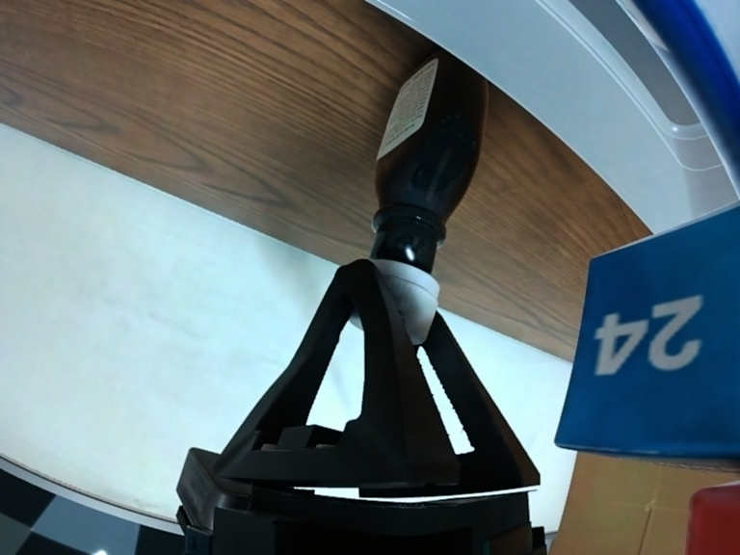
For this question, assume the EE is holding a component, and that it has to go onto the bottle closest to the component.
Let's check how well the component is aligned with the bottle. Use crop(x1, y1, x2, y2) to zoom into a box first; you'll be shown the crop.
crop(340, 210, 480, 350)
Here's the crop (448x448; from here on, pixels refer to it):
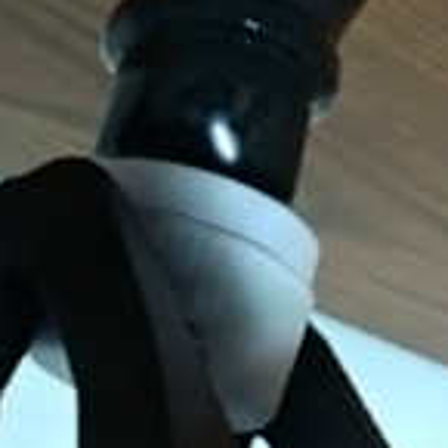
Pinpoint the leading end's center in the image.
x=198, y=217
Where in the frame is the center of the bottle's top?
x=190, y=186
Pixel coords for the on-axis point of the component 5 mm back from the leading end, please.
x=185, y=256
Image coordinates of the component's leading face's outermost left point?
x=78, y=180
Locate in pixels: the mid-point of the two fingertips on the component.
x=164, y=248
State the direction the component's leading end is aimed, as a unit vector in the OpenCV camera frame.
[0.31, -0.89, 0.33]
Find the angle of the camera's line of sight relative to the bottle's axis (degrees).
69.5
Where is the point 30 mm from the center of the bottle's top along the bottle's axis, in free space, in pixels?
x=128, y=437
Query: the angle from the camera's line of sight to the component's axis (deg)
69.2
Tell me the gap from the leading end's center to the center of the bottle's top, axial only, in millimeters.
3.5
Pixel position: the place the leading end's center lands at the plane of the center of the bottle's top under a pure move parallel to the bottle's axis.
x=204, y=189
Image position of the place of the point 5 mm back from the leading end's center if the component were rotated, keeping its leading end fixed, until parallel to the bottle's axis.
x=188, y=257
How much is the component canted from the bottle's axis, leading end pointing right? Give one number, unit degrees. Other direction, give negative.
3.5
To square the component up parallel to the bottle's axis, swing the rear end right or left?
right
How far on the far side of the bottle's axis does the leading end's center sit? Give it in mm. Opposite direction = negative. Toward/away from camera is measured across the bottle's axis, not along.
-0.3
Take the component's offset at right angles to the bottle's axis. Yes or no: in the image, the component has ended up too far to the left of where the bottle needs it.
No
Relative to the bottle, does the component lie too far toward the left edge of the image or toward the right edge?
It lies too far toward the right edge.
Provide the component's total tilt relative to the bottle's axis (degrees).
3.9
